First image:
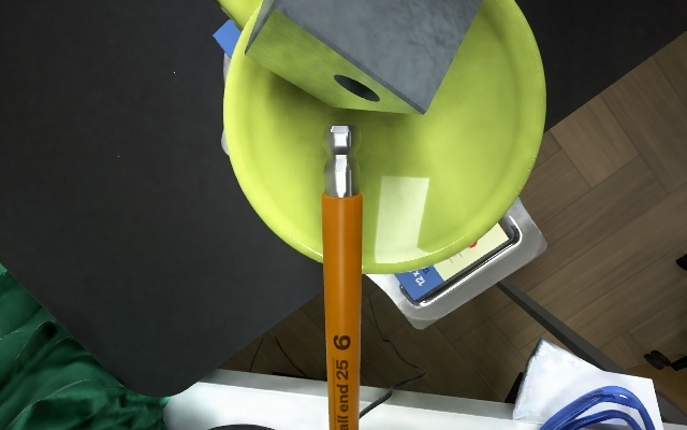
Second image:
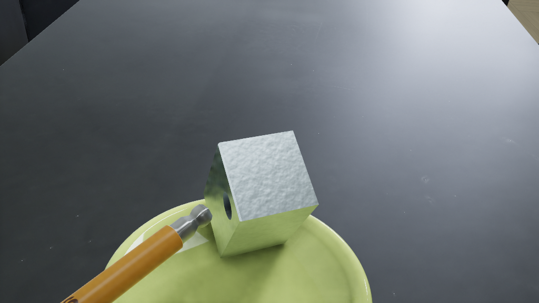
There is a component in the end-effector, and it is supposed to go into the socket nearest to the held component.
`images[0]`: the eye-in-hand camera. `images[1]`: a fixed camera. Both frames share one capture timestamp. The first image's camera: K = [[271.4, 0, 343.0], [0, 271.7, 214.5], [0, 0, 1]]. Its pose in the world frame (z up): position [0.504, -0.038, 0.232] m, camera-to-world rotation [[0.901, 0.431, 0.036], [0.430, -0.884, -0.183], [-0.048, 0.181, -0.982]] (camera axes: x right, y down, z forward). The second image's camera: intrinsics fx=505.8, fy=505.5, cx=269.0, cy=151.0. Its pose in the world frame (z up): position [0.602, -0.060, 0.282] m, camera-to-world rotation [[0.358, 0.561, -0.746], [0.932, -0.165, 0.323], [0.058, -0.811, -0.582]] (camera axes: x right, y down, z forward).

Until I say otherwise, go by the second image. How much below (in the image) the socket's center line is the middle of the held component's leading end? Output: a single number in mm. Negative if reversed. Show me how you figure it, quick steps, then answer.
Leading end at x=207, y=211, socket at x=227, y=205
Gap along the axis ≈ 5.9 mm
Pushed straight in, it lands at x=227, y=207
Its miss has a component of 1.4 px down in the image
Scale that way ≈ 3.53 px/mm
Offset = 1.4 / 3.53 = 0.4 mm
Answer: 0.4
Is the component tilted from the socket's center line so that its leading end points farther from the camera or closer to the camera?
farther
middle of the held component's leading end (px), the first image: x=341, y=124
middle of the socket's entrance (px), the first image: x=356, y=88
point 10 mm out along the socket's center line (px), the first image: x=330, y=147
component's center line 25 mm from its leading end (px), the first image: x=342, y=259
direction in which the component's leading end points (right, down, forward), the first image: [0.00, -0.94, -0.33]
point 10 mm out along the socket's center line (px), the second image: x=192, y=212
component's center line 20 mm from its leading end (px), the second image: x=149, y=255
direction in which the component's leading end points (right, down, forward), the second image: [0.69, -0.51, 0.51]
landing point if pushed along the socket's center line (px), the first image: x=357, y=89
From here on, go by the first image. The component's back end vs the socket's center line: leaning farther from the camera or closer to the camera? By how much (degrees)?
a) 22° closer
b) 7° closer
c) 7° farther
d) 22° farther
c
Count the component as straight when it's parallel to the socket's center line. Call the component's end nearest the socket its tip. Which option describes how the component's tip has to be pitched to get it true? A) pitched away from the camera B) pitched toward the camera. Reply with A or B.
A
